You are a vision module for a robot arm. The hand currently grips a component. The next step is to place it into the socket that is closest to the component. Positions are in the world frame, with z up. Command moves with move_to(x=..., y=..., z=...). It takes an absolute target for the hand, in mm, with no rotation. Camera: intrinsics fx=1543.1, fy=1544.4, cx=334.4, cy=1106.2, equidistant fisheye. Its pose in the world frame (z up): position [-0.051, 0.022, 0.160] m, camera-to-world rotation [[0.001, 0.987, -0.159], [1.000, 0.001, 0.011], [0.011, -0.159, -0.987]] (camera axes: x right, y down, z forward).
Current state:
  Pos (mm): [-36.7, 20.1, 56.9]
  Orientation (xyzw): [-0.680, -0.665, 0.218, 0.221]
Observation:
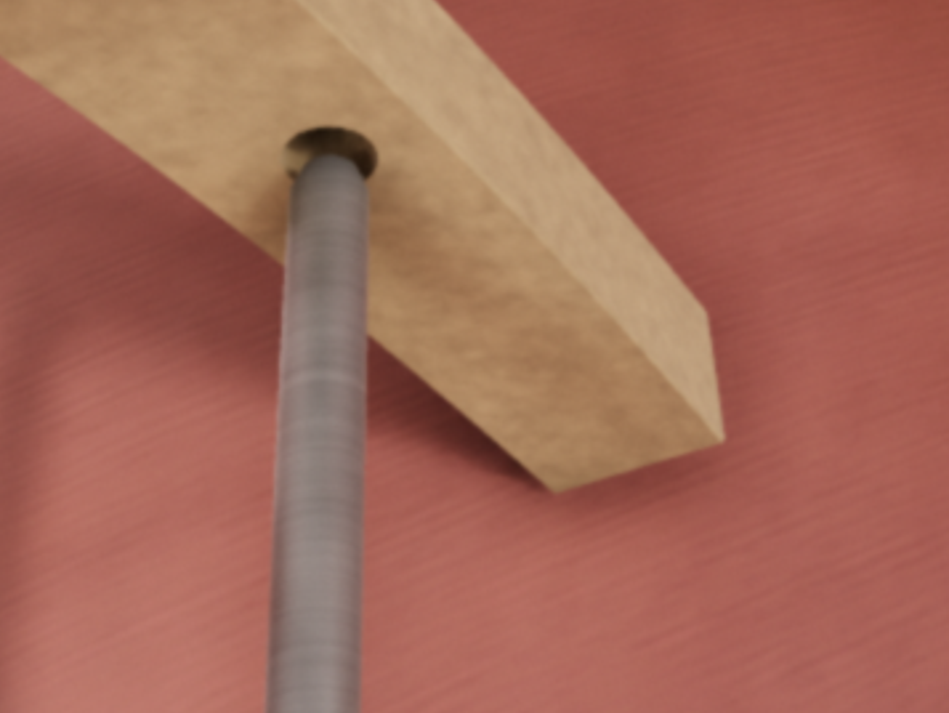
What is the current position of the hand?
[-36.7, 20.1, 56.9]

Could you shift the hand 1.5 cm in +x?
move_to(x=-21.7, y=20.1, z=56.9)

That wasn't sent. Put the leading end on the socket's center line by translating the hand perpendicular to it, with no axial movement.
move_to(x=-36.7, y=20.0, z=58.6)
